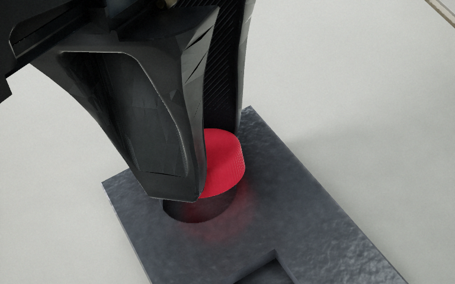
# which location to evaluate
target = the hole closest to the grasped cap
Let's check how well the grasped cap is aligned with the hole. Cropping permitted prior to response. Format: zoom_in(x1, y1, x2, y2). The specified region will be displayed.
zoom_in(100, 110, 260, 270)
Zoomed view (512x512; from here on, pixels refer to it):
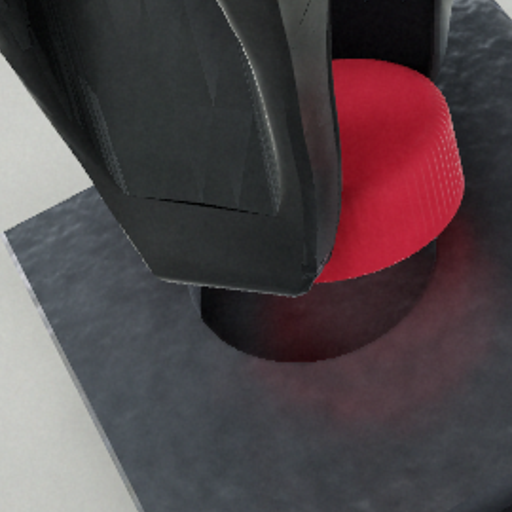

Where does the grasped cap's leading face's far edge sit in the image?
(317, 136)

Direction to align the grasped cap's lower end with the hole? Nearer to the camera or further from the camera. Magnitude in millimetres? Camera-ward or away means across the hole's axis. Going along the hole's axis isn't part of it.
nearer, 1 mm

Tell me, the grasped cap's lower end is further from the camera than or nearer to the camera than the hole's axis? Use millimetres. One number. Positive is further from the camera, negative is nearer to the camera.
1

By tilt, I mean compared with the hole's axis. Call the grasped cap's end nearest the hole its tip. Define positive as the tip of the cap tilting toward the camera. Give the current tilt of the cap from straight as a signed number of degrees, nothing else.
17

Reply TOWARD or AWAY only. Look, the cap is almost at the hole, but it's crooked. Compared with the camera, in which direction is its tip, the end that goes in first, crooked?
TOWARD

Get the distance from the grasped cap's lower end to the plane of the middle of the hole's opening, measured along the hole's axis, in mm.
6 mm

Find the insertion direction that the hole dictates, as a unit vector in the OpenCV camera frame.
[0.14, 0.63, 0.76]

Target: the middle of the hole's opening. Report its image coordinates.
(311, 252)

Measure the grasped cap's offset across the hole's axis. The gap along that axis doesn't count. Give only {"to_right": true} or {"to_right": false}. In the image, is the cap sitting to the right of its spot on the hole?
{"to_right": true}

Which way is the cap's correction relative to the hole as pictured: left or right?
Left

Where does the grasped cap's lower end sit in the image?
(339, 201)

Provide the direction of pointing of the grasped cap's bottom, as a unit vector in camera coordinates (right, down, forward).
[0.18, 0.82, 0.54]

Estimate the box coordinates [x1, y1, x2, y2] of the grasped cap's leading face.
[216, 129, 463, 283]

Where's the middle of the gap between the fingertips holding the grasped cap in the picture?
(310, 173)

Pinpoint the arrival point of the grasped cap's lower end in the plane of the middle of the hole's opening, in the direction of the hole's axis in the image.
(348, 231)
